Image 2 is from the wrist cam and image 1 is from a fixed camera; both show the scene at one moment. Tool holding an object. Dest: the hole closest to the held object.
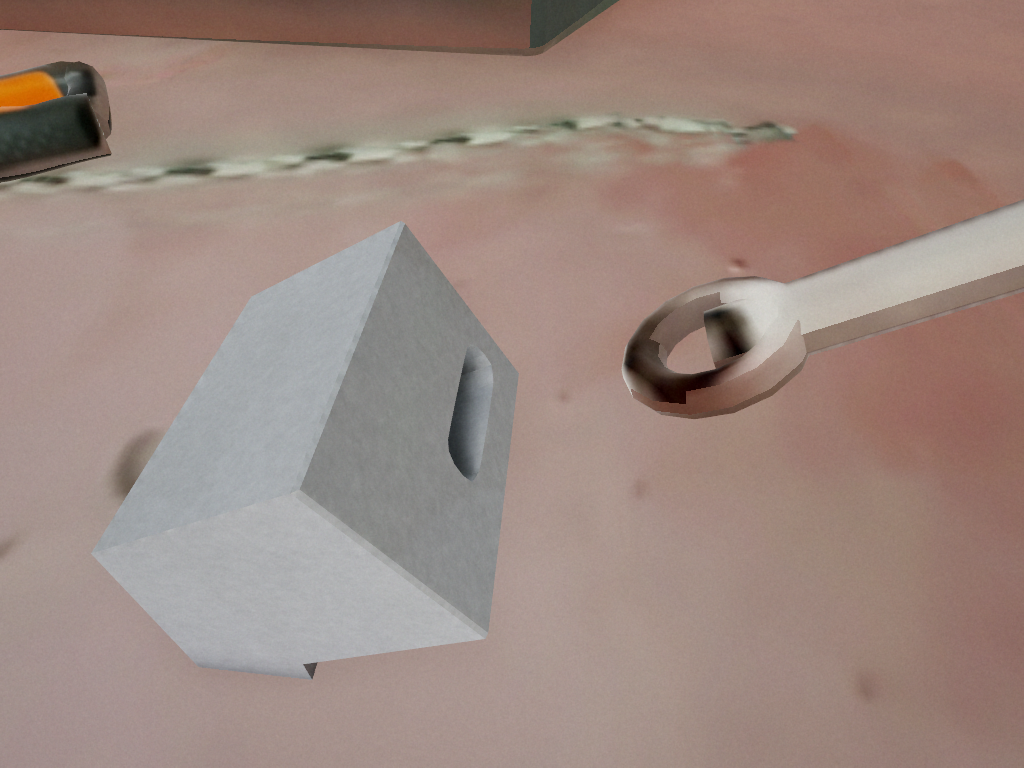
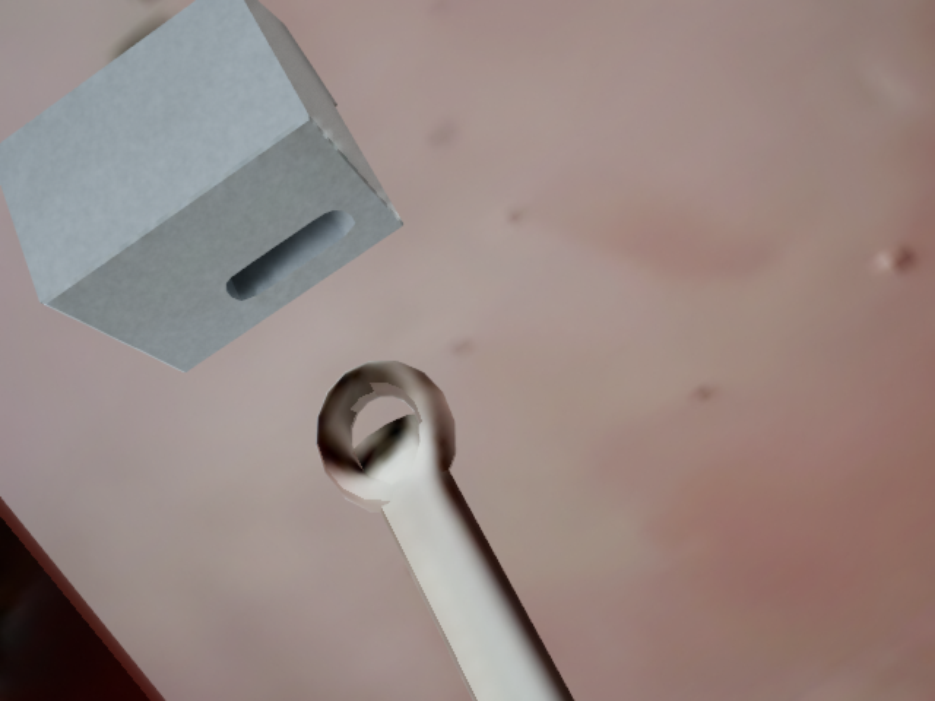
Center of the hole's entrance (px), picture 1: (473, 407)
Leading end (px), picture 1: (621, 373)
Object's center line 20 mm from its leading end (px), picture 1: (745, 334)
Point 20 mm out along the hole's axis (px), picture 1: (572, 374)
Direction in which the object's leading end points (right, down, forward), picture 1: [-0.87, 0.29, 0.40]
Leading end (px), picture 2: (349, 370)
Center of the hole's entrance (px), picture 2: (289, 255)
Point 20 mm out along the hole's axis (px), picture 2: (328, 333)
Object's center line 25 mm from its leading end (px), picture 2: (406, 481)
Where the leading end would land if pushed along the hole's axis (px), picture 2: (295, 262)
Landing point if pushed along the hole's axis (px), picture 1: (480, 418)
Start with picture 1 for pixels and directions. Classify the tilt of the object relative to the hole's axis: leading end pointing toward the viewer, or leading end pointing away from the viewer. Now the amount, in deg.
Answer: 1° toward
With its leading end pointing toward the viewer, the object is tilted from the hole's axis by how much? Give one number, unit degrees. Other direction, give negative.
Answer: 1
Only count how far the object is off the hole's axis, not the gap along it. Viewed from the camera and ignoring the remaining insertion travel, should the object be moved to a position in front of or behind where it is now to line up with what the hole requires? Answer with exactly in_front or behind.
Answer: in_front
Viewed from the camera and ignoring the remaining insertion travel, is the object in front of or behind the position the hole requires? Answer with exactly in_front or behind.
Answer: behind
